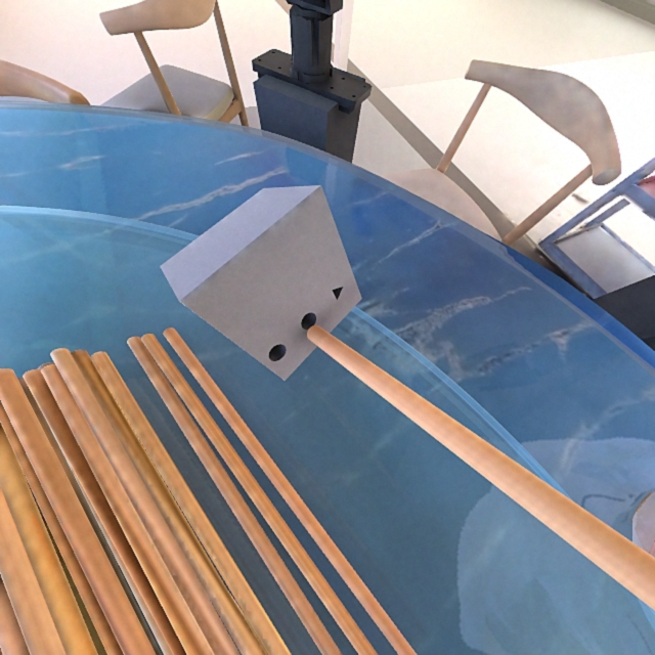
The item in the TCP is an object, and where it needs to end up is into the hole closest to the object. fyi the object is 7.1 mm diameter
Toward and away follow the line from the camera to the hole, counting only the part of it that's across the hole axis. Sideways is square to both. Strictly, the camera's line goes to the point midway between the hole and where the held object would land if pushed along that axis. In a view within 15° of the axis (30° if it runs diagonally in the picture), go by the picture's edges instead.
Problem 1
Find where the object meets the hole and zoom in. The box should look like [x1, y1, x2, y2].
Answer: [260, 270, 370, 380]
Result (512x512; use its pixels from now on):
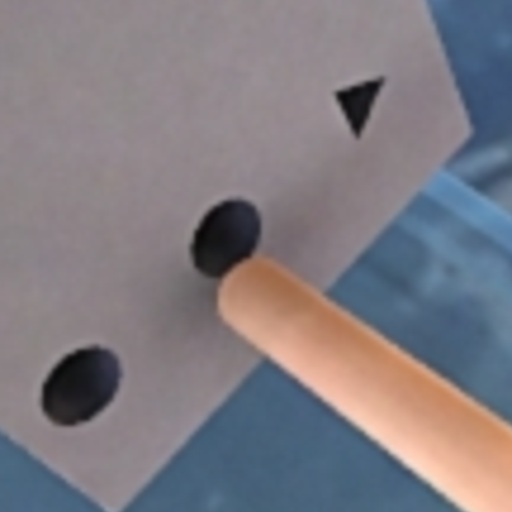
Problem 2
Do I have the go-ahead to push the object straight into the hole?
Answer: No. Shift the object 3 mm toward the top of the picture and 3 mm toward the viewer. Then guide it straight in.
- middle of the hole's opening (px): (226, 238)
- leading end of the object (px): (246, 288)
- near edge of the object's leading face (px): (223, 273)
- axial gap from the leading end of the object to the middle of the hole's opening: 3 mm
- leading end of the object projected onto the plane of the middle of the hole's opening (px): (228, 276)
